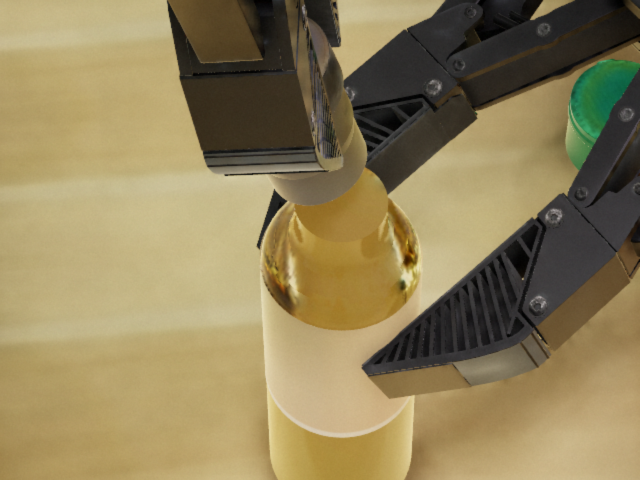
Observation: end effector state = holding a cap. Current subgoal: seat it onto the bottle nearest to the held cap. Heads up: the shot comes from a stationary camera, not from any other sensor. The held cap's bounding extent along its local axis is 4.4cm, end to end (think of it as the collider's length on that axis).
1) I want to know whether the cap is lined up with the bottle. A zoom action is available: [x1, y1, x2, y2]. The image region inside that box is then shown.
[190, 90, 400, 300]
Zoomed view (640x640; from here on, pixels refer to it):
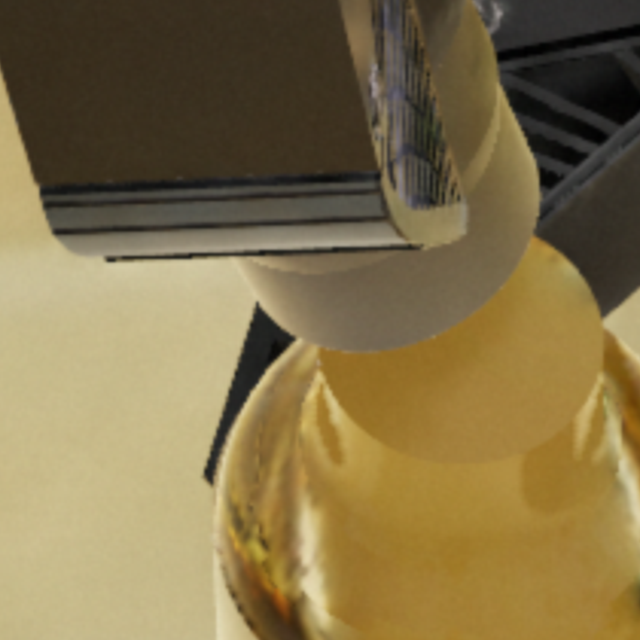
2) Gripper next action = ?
Tilt the cap's rear end 16.8 degrees to the right and 2.0 degrees toward the viewer, pivoting on its bottom. Shift the cap 0.006 m to the right and 0.006 m toward the viewer. Then guide it straight on.
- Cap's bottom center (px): (392, 223)
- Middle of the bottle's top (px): (460, 340)
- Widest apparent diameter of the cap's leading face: 312 px
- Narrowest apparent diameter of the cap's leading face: 242 px
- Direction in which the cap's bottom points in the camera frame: [0.29, 0.52, 0.80]
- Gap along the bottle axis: 0.010 m
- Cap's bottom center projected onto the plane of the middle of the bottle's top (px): (392, 284)
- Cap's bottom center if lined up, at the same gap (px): (460, 278)
